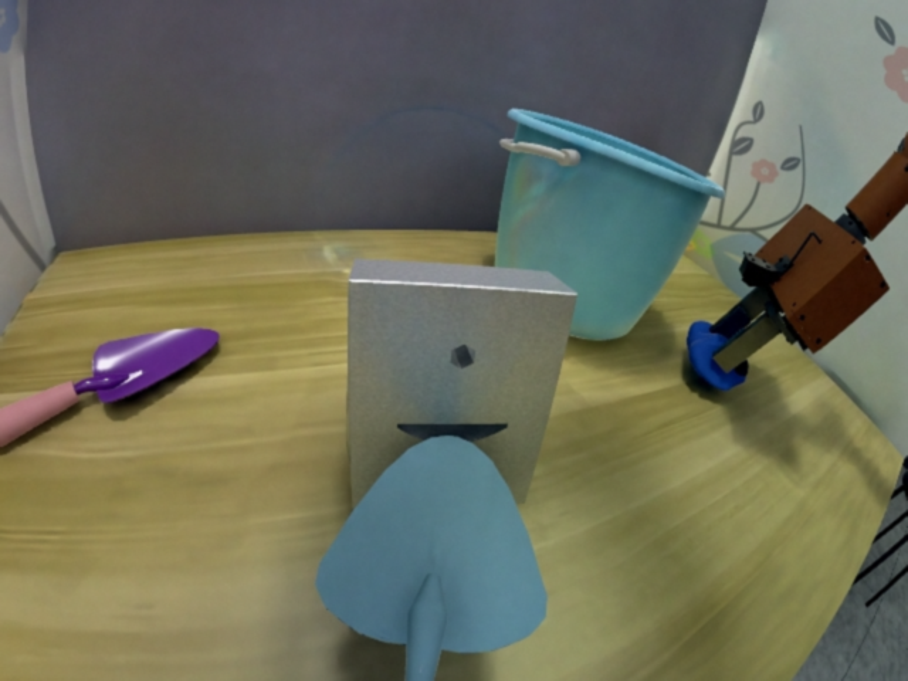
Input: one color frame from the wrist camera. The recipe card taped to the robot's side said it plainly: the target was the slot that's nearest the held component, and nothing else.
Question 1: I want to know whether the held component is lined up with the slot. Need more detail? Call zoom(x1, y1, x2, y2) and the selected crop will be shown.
zoom(310, 311, 680, 681)
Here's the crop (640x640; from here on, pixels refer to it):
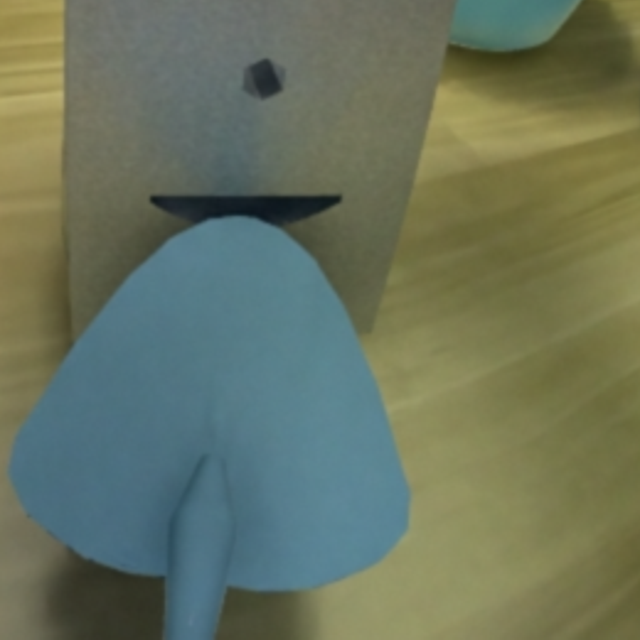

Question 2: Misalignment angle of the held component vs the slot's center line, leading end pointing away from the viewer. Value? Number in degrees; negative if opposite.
-8

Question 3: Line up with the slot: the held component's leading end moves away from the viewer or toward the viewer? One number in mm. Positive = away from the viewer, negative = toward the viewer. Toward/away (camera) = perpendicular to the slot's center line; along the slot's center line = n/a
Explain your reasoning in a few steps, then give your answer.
Leading end at (246, 218), slot at (246, 213)
Gap along the axis ≈ 2.0 mm
Pushed straight in, it lands at (245, 213)
Its miss has a component of 0.3 px toward the viewer
Scale that way ≈ 3.14 px/mm
Offset = 0.3 / 3.14 = 0.1 mm
So: 0.1

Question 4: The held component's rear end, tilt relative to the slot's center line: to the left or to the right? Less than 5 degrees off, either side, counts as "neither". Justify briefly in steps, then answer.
Leading end at (246, 218)
50 mm back along its center line: (222, 397)
If it were straight, that would be at (285, 371)
The difference has a component of 69.3 px to the left
At about 5.09 px/mm, that's 69.3 / 5.09 = 13.6 mm
Its rear end leans asin(13.6 / 50) = 16° that way, so its leading end points to the right
So: Left
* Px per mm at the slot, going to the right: 4.0
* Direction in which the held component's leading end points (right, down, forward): [0.09, -0.57, 0.82]
